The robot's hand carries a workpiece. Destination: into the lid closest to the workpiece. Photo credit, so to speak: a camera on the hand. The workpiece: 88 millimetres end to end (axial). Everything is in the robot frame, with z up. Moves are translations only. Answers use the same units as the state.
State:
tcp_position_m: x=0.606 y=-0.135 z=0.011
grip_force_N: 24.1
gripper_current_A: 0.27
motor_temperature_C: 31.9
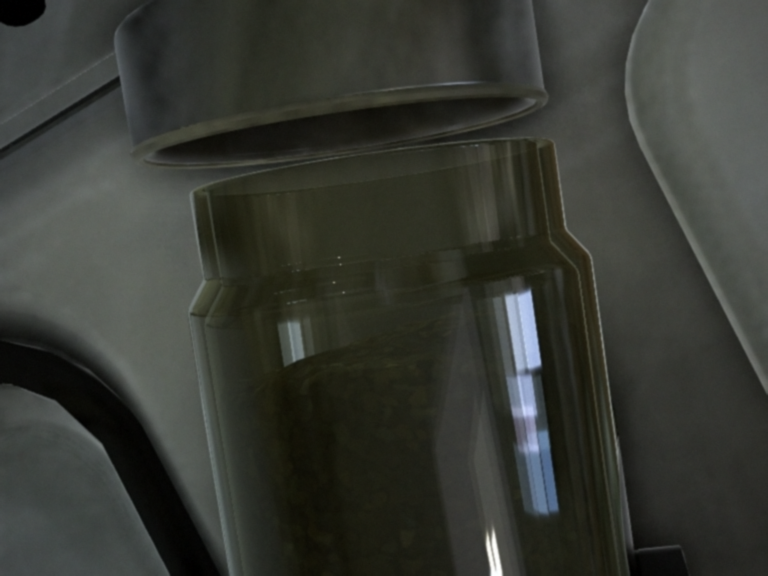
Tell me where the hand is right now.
x=0.606 y=-0.135 z=0.011
